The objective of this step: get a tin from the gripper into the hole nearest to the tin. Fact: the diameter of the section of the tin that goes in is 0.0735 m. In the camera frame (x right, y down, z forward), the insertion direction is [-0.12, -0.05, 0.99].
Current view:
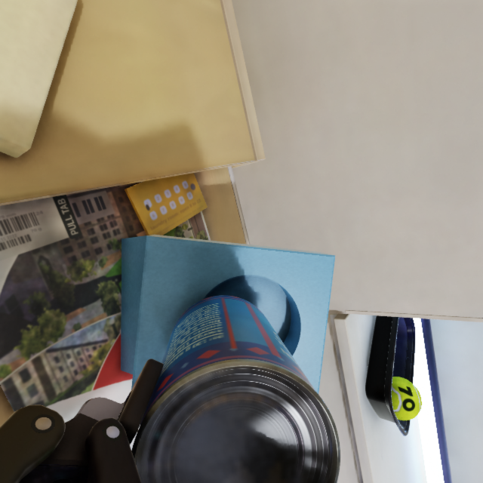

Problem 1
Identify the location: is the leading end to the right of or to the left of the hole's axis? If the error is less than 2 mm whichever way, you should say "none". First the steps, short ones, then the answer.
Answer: Leading end at (222, 346), hole at (248, 329)
Gap along the axis ≈ 0.9 mm
Pushed straight in, it lands at (222, 346)
Its miss has a component of 29.3 px left
Scale that way ≈ 1.42 px/mm
Offset = 29.3 / 1.42 = 20.6 mm
Answer: left
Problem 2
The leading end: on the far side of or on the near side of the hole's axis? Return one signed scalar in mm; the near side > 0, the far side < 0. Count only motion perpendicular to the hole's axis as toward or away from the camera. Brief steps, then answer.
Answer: Leading end at (222, 346), hole at (248, 329)
Gap along the axis ≈ 0.9 mm
Pushed straight in, it lands at (222, 346)
Its miss has a component of 8.2 px to the far side
Scale that way ≈ 1.37 px/mm
Offset = 8.2 / 1.37 = 6.0 mm
Answer: -6.0
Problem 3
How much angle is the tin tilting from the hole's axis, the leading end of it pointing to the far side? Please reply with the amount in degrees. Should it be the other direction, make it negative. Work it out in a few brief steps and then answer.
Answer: If it were straight, the tin would be seen about 22° from end-on
It's seen about 21° from end-on
Its back end leans 22 - 21 = 1° to the near side, so its leading end points to the far side
Answer: +1
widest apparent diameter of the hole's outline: 110 px
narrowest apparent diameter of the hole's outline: 105 px
